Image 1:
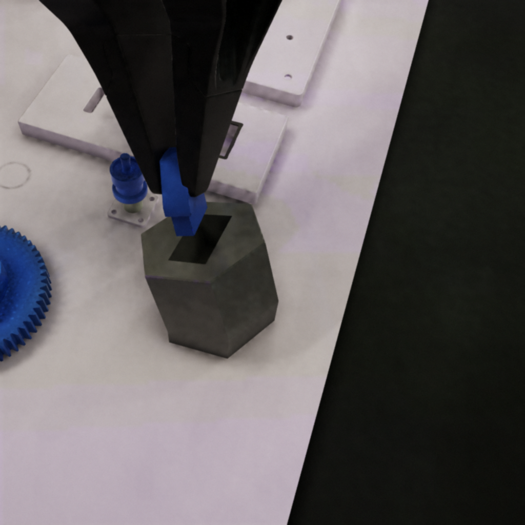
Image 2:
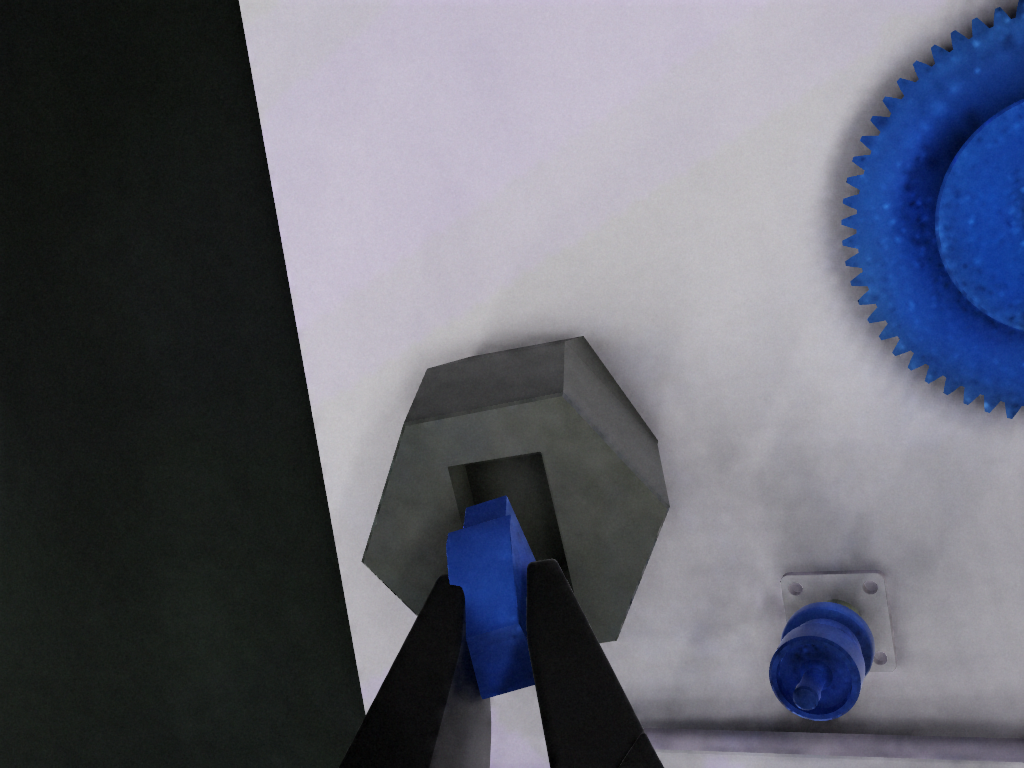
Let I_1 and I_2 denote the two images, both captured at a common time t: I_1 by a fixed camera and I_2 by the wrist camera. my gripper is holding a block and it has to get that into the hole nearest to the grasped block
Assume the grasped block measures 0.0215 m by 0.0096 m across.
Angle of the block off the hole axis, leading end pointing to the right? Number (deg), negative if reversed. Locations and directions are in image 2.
-2
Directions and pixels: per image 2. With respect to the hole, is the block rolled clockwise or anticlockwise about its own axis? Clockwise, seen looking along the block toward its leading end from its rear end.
Anticlockwise
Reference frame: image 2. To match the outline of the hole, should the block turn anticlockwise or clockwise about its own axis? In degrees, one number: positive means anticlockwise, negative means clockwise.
-9
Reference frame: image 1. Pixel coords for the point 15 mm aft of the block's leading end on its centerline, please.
x=183, y=184
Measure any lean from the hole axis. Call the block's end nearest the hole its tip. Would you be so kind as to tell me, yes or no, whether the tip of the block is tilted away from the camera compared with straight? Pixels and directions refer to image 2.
No
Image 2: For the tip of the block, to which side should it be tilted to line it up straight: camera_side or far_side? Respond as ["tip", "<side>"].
["tip", "far_side"]
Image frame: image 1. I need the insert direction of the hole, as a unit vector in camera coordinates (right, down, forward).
[0.18, 0.74, 0.65]
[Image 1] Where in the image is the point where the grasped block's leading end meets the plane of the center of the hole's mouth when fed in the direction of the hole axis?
x=198, y=240
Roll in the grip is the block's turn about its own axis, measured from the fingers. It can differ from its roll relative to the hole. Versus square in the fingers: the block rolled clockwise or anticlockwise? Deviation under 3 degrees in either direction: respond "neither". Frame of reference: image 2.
Anticlockwise
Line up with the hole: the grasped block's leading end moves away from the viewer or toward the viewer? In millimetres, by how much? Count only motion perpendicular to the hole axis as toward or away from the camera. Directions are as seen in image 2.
Away, 1.5 mm
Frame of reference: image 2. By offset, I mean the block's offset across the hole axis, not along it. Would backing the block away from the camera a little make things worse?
No
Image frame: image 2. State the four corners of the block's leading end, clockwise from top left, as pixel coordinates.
x=465, y=507, x=506, y=494, x=551, y=594, x=511, y=606
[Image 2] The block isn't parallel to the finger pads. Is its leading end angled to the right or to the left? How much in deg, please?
0 degrees
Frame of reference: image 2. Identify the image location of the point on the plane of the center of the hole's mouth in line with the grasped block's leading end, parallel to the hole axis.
x=512, y=527
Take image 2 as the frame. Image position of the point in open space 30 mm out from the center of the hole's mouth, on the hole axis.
x=501, y=633
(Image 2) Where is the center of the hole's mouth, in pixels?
x=513, y=536
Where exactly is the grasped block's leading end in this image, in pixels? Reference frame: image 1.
x=192, y=221
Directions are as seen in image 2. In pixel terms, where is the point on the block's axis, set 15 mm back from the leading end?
x=504, y=609
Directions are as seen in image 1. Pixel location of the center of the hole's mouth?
x=200, y=237
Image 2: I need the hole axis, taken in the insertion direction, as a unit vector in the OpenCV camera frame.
[0.05, -0.30, 0.95]
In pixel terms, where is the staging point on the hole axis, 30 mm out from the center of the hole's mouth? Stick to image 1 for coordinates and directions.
x=178, y=168
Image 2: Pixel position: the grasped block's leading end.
x=509, y=551
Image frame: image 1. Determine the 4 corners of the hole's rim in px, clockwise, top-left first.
x=195, y=213, x=232, y=215, x=205, y=264, x=167, y=260
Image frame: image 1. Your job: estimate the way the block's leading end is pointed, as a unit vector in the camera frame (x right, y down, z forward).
[0.14, 0.80, 0.58]
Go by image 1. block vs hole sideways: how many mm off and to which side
1.0 mm, left
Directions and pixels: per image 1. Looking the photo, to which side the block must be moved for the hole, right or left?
Right
